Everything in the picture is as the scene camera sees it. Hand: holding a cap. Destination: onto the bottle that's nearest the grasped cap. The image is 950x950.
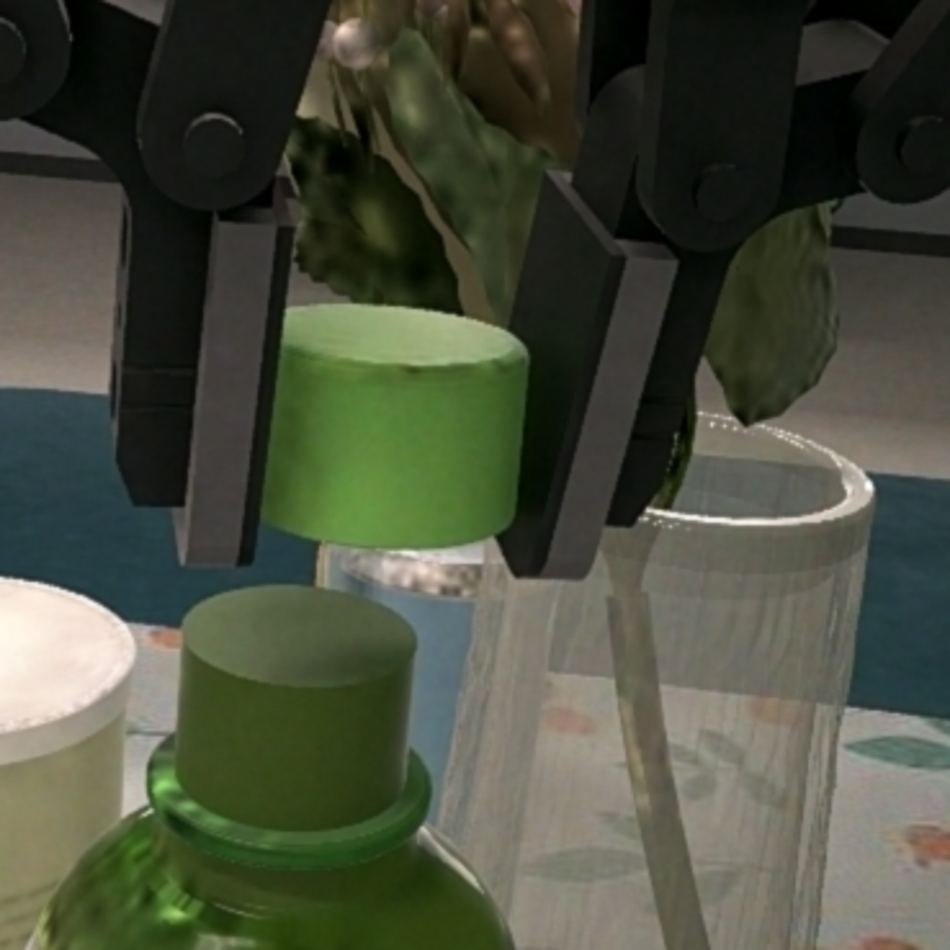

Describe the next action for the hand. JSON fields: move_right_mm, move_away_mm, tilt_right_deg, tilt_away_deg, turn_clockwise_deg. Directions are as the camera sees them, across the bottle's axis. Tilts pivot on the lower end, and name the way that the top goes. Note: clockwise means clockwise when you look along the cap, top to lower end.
{"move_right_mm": -6.8, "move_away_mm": 3.8, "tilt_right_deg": 0, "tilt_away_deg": -1, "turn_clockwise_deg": 0}
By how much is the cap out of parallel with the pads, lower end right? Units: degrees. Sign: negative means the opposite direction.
2
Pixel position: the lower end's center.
(374, 500)
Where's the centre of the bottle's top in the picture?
(300, 632)
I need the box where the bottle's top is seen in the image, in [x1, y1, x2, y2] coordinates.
[181, 584, 418, 686]
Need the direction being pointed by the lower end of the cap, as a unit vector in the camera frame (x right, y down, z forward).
[-0.07, 0.95, 0.30]
